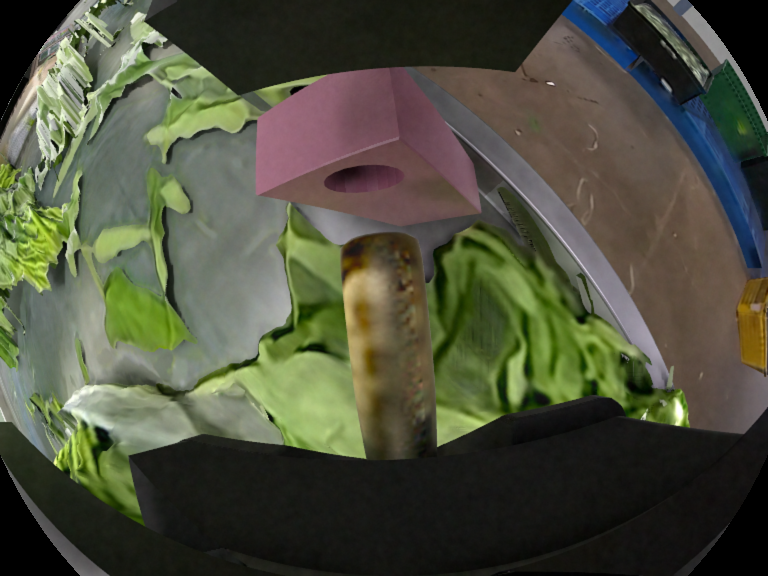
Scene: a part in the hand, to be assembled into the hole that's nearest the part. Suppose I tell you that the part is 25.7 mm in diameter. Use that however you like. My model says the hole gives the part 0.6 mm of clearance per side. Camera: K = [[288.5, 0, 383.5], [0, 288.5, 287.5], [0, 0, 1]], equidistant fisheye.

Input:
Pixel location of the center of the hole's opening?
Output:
(364, 180)
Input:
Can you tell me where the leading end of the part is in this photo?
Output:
(378, 239)
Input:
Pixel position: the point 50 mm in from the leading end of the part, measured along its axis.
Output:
(395, 395)
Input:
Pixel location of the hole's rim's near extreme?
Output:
(362, 165)
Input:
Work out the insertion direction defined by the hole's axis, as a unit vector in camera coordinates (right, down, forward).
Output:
[-0.10, -0.99, -0.03]
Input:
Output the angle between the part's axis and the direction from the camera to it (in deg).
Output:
78°
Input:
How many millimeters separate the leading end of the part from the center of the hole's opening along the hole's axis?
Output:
21.1 mm
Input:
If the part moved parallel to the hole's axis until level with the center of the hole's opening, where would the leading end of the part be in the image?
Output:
(372, 177)
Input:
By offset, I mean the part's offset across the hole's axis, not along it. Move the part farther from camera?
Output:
Yes
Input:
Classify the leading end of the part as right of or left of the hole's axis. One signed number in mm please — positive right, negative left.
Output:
2.8
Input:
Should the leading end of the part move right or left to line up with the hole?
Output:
left
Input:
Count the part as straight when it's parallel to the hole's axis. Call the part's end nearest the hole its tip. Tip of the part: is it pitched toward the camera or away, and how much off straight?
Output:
Away, 5°
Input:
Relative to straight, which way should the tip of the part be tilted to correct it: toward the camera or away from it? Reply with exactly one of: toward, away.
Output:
toward
